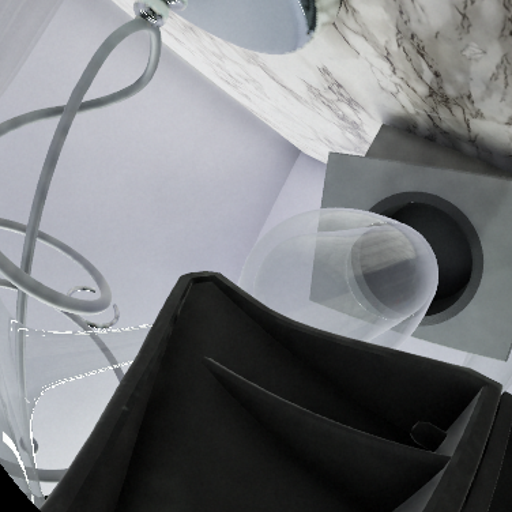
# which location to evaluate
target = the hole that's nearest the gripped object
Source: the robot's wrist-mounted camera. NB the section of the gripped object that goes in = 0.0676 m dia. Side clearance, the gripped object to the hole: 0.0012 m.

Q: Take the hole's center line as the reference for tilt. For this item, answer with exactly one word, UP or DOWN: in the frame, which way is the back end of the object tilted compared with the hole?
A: UP
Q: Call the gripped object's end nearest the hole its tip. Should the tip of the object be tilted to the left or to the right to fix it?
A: The tip should be tilted to the left.
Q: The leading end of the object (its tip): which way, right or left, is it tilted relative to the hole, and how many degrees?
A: Right, 3°
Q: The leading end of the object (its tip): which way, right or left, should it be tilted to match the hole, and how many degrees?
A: Left, 3°
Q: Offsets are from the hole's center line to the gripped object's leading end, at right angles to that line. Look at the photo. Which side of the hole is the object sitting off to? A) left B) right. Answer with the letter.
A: A
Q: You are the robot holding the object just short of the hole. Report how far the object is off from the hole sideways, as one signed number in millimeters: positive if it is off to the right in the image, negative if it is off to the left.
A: -10.4 mm
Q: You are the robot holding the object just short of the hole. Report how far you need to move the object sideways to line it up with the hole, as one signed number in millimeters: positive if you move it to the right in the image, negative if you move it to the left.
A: +10.4 mm
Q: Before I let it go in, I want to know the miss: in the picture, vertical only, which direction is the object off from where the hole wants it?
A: Down
